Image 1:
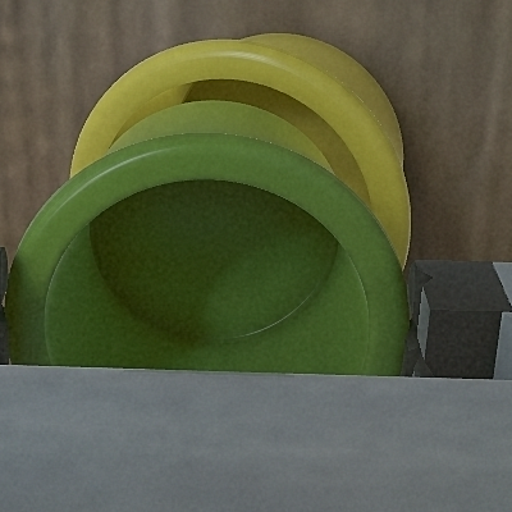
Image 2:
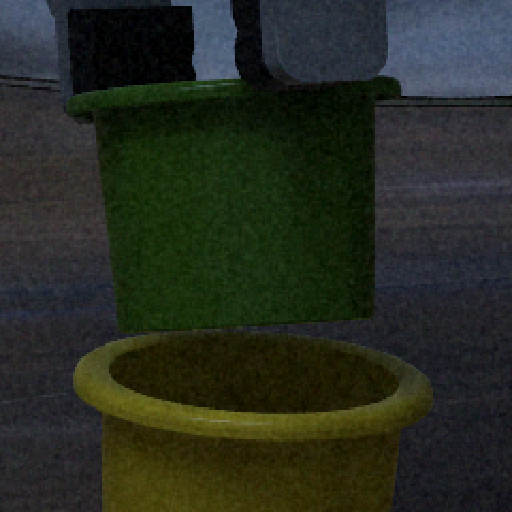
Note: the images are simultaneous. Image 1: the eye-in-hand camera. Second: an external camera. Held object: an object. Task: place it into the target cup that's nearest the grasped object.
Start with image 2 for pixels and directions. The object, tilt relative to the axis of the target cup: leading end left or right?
Right

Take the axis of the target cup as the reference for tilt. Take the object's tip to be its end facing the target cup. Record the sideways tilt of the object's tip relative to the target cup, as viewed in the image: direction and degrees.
Right, 6°

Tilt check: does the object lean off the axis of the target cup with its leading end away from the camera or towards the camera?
Towards

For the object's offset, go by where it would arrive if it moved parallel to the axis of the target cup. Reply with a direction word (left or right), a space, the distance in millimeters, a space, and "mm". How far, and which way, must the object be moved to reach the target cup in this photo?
right 1.4 mm

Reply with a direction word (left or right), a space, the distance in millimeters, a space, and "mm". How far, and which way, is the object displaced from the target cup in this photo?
left 1.4 mm

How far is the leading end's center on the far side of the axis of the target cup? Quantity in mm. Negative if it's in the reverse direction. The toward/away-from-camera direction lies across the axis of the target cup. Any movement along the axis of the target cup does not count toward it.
-1.3
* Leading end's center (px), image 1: (215, 225)
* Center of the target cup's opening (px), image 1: (231, 219)
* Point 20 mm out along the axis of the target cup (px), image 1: (193, 268)
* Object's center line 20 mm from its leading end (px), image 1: (211, 280)
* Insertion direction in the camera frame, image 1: [0.25, -0.40, 0.89]
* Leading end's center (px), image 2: (247, 325)
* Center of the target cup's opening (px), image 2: (253, 372)
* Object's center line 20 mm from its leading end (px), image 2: (239, 194)
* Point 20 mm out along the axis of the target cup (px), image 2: (260, 245)
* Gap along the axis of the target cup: 7.7 mm
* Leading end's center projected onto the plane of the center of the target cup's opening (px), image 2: (244, 374)
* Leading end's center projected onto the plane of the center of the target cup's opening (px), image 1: (229, 208)

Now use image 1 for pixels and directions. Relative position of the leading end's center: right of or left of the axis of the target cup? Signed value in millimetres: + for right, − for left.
-0.4
